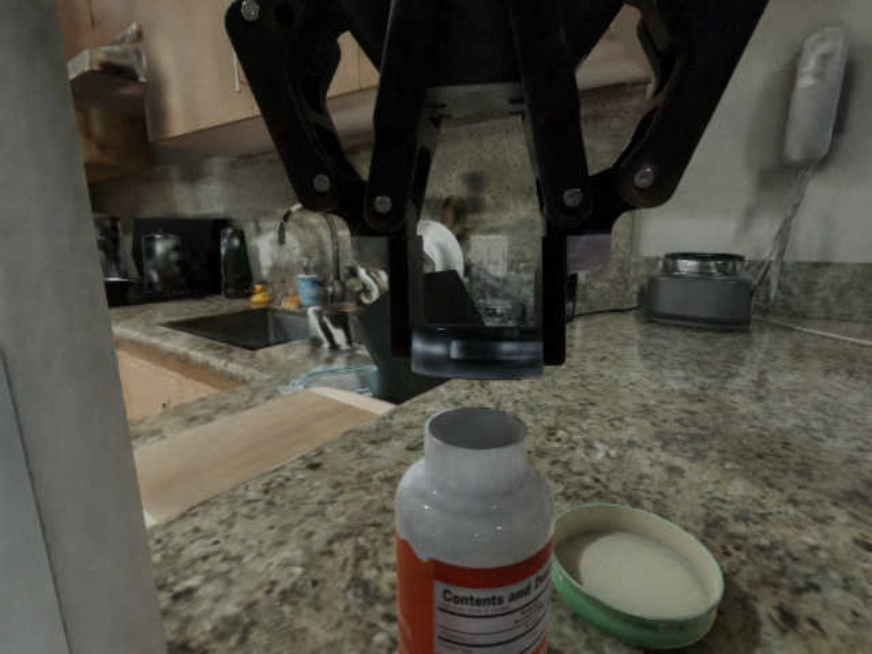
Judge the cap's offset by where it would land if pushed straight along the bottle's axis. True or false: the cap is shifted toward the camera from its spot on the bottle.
False
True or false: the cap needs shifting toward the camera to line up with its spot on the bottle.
True
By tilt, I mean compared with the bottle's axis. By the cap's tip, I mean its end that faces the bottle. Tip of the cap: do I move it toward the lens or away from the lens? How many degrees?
Away from the lens, 12.0°
